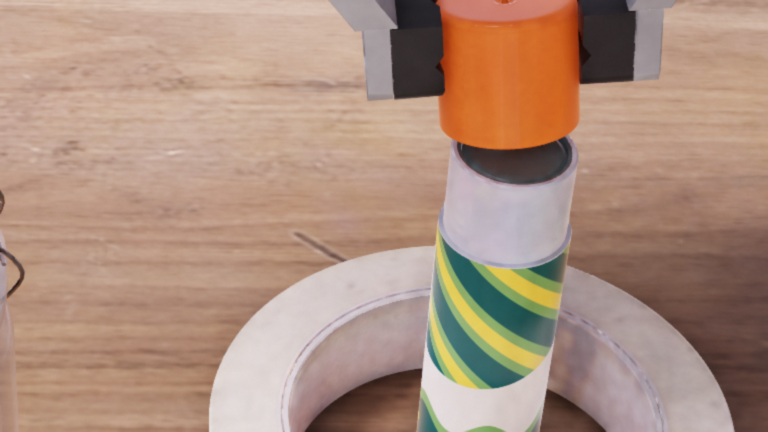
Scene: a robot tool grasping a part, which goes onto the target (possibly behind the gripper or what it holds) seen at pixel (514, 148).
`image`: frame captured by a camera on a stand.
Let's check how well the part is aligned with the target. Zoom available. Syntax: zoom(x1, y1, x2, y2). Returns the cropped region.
zoom(340, 0, 650, 310)
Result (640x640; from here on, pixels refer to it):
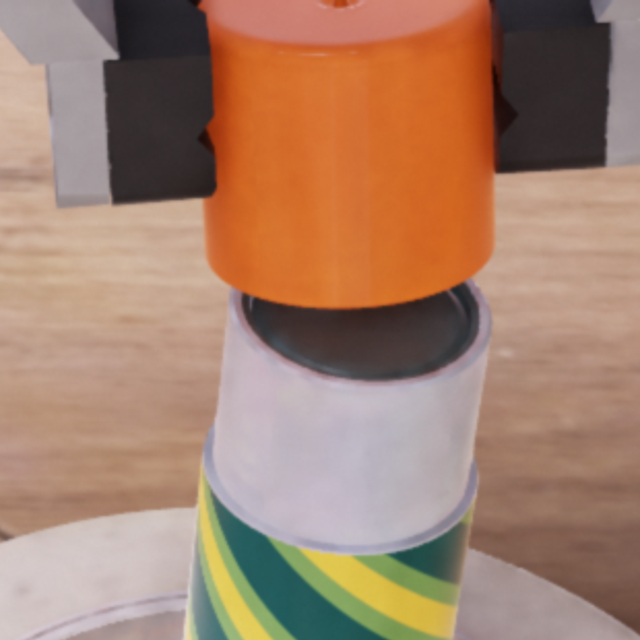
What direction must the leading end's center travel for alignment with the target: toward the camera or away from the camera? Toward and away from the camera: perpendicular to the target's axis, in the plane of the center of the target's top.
toward
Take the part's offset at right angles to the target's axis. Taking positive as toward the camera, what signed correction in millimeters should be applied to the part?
+1 mm
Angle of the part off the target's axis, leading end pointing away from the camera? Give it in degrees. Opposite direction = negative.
-11
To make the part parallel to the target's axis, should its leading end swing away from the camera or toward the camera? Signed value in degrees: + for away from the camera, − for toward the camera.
11
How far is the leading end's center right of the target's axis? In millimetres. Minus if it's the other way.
-2
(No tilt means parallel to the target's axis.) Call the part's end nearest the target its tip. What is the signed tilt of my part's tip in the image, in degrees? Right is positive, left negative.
9°
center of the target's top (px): (361, 306)
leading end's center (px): (350, 246)
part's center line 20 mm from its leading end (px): (342, 42)
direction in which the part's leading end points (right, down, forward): [0.07, 0.89, 0.46]
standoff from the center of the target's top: 6 mm
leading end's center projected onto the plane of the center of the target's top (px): (343, 297)
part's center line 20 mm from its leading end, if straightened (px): (373, 63)
